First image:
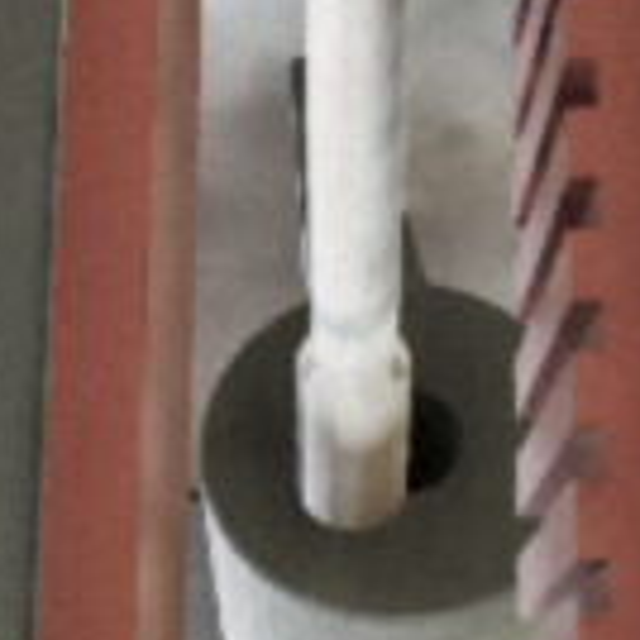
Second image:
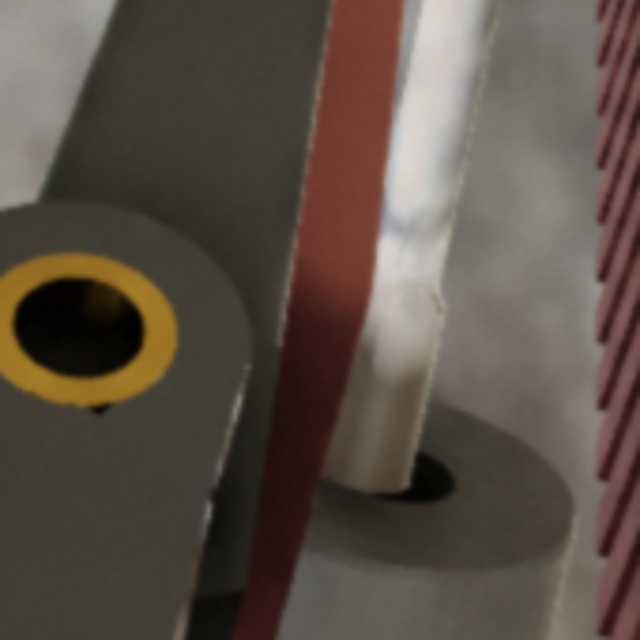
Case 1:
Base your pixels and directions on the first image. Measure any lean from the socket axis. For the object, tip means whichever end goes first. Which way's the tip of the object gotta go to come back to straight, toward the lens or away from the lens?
Away
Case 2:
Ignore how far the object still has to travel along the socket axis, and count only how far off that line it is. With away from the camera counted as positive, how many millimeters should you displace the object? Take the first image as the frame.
4.3 mm
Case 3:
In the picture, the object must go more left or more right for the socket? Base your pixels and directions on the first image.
More right
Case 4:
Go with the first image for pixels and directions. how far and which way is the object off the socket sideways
2.6 mm left
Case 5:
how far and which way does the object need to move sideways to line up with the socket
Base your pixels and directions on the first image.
2.6 mm right
